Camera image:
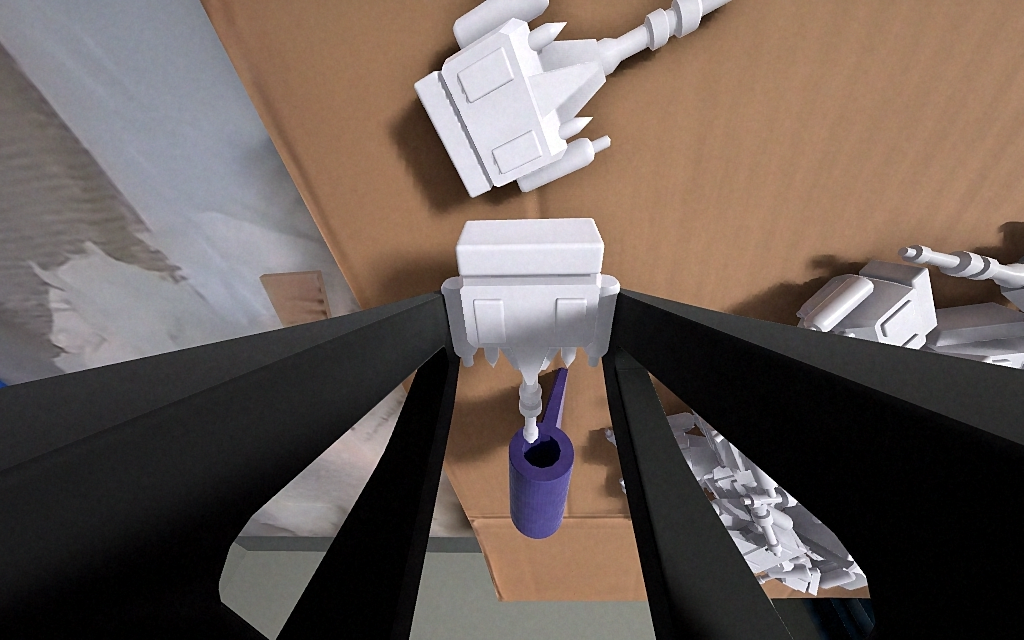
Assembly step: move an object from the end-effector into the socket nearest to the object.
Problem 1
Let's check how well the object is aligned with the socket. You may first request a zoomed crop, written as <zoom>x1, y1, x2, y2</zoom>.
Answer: <zoom>450, 380, 570, 500</zoom>
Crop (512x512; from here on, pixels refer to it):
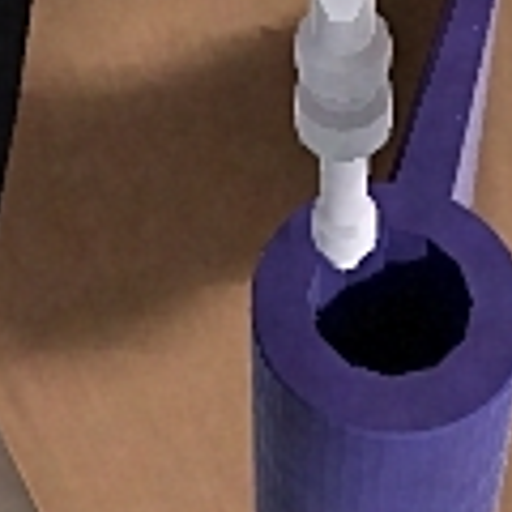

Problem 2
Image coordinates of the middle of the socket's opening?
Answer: (390, 298)

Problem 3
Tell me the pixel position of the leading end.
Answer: (344, 255)

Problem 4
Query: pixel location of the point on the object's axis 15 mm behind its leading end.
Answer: (343, 117)

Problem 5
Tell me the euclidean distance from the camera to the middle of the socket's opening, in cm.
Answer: 11.1 cm

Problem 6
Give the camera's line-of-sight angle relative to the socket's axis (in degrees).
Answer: 32.2

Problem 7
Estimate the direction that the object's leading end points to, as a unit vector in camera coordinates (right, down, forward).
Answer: [0.04, 0.80, 0.60]

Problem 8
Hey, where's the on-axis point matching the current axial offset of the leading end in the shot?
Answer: (392, 263)

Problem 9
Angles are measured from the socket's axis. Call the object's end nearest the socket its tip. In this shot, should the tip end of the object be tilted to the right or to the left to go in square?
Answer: It should be tilted to the left.

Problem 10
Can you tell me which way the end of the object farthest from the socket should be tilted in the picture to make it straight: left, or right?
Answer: Right

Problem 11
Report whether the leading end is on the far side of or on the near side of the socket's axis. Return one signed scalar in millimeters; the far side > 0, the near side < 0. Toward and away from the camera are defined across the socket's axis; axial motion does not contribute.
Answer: 0
